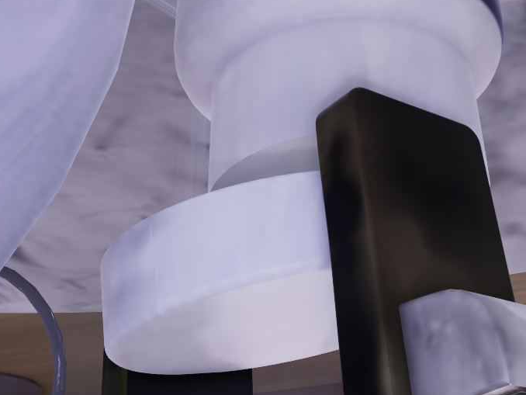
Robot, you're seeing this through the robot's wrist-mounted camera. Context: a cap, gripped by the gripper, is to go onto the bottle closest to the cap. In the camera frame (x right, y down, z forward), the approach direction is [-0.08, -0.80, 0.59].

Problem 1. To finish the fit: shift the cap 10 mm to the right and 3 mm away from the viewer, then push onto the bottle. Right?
No. Swing the cap's back end 8° to the left and 6° toward the viewer, pivoting on its leading end. Then make that move, and guide it straight on.
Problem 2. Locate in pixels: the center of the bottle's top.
(350, 202)
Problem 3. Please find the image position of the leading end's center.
(278, 241)
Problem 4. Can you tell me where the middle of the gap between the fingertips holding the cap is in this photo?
(275, 187)
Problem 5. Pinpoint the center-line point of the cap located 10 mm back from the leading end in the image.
(290, 314)
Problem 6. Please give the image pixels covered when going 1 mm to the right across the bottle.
6.9
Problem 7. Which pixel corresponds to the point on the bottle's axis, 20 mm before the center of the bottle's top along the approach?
(361, 341)
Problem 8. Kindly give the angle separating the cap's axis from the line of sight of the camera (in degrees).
72
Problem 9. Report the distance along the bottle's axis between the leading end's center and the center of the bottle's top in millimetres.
7 mm
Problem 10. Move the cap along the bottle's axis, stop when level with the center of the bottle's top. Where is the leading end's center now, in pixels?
(277, 197)
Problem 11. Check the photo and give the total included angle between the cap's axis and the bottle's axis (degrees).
10
